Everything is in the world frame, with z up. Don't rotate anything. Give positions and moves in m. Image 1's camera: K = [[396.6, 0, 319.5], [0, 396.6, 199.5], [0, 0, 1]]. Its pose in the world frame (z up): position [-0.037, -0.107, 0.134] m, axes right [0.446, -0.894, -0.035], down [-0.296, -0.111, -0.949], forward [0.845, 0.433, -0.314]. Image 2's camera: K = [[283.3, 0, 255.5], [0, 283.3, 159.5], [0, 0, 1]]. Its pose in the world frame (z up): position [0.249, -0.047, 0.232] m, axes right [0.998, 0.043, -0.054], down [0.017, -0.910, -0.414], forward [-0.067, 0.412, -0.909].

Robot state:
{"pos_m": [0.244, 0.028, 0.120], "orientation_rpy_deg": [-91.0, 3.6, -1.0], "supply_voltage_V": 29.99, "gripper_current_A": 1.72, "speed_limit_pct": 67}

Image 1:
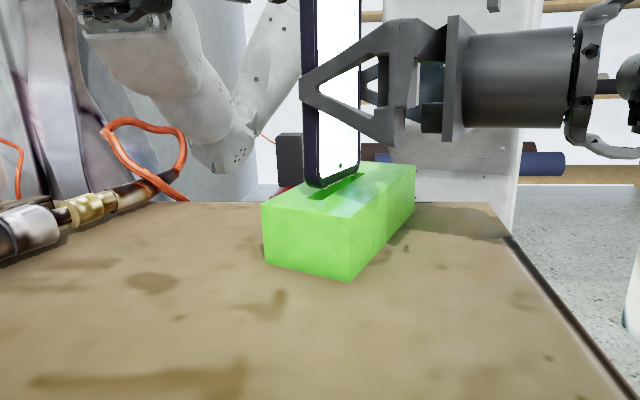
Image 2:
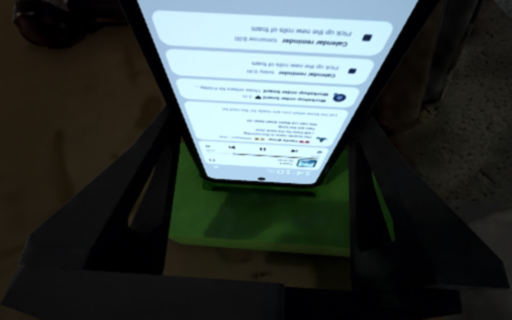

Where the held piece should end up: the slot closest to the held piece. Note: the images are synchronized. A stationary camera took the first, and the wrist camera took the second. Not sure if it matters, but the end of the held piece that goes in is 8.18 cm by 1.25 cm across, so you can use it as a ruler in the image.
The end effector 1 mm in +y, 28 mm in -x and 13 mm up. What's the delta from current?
[-0.028, 0.001, 0.013]
